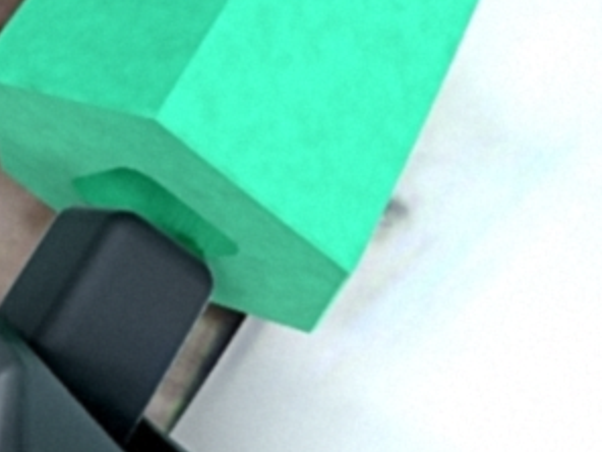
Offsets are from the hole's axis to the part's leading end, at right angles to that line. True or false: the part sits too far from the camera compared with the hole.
True
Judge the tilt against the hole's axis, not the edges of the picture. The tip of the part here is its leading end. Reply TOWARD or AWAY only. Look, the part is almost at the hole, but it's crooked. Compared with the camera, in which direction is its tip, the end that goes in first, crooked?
TOWARD
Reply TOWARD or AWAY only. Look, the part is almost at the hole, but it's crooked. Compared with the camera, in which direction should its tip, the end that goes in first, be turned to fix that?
AWAY
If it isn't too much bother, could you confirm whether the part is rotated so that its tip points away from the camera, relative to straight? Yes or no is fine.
No
